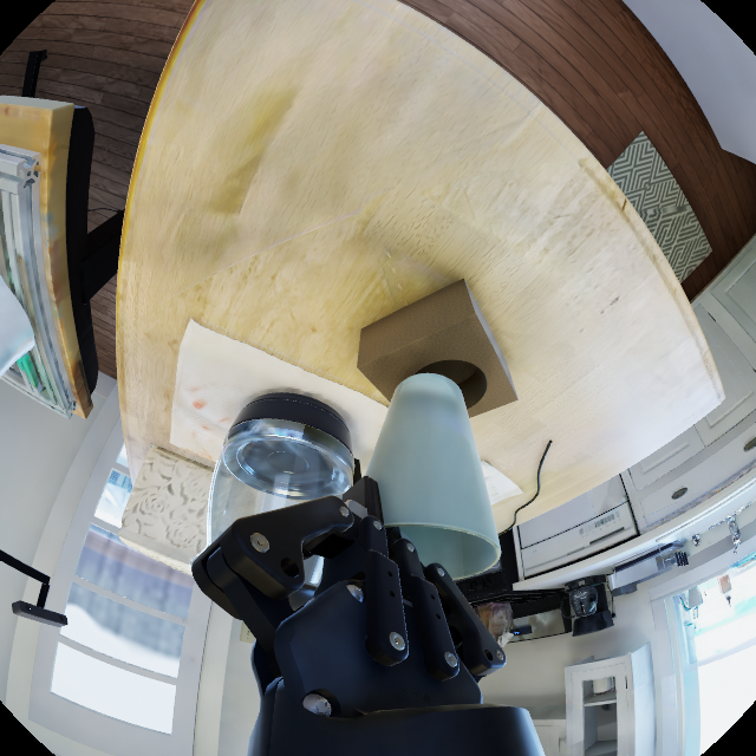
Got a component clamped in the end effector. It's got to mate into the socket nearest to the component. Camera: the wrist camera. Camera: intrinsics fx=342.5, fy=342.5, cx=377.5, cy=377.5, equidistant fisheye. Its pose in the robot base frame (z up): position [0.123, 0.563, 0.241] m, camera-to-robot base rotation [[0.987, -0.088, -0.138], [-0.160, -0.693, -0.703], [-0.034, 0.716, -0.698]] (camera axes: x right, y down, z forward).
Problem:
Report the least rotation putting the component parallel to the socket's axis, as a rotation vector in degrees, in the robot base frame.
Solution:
[7, 4, 0]

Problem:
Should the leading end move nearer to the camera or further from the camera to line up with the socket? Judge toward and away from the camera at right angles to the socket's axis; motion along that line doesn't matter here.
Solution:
Further

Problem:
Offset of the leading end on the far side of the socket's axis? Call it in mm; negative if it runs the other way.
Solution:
-11.1

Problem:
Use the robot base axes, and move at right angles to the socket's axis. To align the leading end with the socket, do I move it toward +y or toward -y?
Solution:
-y

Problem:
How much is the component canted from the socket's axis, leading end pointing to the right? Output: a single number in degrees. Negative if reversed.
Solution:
4

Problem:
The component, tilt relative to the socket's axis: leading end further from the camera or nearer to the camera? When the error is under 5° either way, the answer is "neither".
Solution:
Further

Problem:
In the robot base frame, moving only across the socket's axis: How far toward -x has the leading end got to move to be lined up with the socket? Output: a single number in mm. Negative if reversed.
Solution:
-17.1

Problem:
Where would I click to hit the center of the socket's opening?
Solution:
(447, 389)

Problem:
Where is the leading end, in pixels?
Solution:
(428, 400)

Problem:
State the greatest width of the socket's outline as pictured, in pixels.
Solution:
80

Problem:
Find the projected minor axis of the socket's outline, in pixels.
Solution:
54

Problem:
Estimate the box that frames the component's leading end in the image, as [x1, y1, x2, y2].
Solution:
[393, 372, 463, 424]

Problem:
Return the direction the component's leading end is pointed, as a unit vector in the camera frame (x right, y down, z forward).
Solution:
[0.13, -0.63, 0.77]

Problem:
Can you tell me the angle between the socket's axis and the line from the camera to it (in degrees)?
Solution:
48

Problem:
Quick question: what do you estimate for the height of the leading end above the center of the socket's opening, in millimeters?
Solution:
18.4

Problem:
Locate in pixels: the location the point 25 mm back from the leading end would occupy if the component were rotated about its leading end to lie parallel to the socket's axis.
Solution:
(430, 426)

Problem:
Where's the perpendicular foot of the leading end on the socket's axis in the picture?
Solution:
(450, 406)

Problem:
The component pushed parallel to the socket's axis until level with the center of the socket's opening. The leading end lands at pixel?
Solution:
(426, 382)
